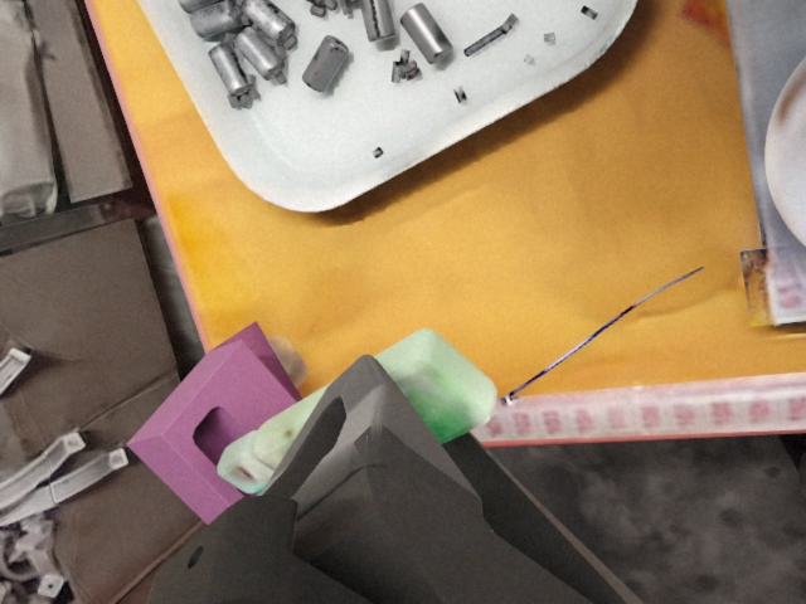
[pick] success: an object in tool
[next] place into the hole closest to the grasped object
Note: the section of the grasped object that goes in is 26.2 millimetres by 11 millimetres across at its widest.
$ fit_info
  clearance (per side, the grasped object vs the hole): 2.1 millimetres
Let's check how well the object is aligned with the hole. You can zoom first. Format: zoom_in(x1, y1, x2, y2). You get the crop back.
zoom_in(120, 184, 540, 604)
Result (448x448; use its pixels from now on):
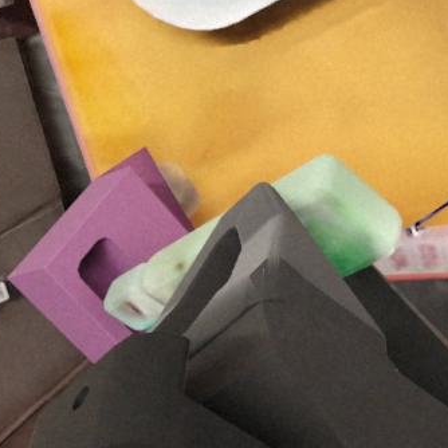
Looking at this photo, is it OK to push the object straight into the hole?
No. Swing the object's back end 11° down in the image, pivoting on its leading end. Turn it 9° clockwise, as seen from its back end. Shift the object 9 mm up in the image. Then slide it straight in.
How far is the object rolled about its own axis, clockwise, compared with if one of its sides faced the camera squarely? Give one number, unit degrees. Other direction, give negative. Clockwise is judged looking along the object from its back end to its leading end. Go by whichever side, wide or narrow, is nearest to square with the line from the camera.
-35
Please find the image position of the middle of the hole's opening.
[124, 288]
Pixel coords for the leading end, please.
[140, 318]
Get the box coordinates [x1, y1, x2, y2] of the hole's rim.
[72, 231, 171, 345]
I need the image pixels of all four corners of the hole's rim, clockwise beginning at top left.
[104, 231], [171, 304], [144, 345], [72, 271]
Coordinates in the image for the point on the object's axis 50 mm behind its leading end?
[260, 254]
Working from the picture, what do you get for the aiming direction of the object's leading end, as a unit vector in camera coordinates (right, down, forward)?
[-0.69, 0.44, 0.58]
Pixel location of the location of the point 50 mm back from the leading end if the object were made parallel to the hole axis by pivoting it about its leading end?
[266, 297]
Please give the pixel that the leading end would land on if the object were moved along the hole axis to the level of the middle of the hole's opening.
[126, 320]
